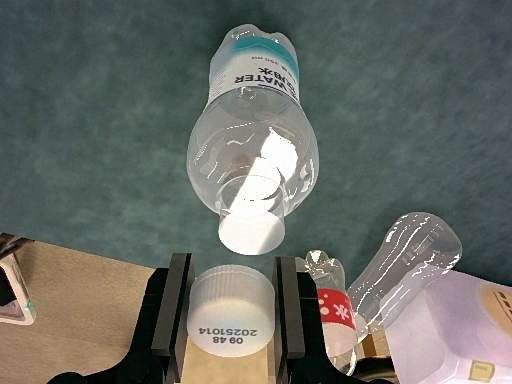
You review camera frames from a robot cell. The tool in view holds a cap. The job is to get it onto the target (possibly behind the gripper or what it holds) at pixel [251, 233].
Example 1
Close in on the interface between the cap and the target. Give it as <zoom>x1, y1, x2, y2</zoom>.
<zoom>120, 184, 320, 384</zoom>
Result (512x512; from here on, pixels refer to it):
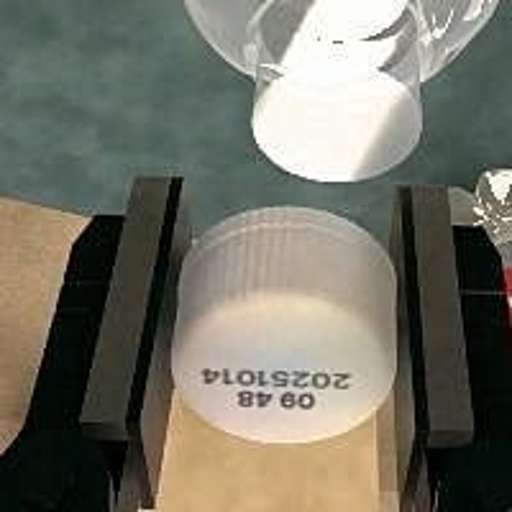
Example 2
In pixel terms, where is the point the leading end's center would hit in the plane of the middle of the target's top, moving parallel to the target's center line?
(294, 183)
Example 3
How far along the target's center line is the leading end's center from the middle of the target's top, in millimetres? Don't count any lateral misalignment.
19.1 mm
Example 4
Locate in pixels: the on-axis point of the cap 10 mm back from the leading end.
(285, 344)
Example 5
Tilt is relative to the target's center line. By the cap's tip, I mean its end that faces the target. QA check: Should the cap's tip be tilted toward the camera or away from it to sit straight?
The tip should be tilted 9° toward the camera.
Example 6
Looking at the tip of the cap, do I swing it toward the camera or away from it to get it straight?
Toward
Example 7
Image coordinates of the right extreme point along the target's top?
(422, 128)
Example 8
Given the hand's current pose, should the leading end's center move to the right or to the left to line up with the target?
right
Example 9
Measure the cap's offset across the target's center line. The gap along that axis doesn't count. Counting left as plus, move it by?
-6.0 mm
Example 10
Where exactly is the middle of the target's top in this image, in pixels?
(337, 125)
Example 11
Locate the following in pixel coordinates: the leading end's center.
(288, 288)
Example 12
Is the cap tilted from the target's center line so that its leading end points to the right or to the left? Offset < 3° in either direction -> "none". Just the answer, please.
none
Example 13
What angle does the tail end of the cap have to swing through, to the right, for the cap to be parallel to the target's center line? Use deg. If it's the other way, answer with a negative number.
0
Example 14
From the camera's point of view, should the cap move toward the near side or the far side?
Toward the near side.
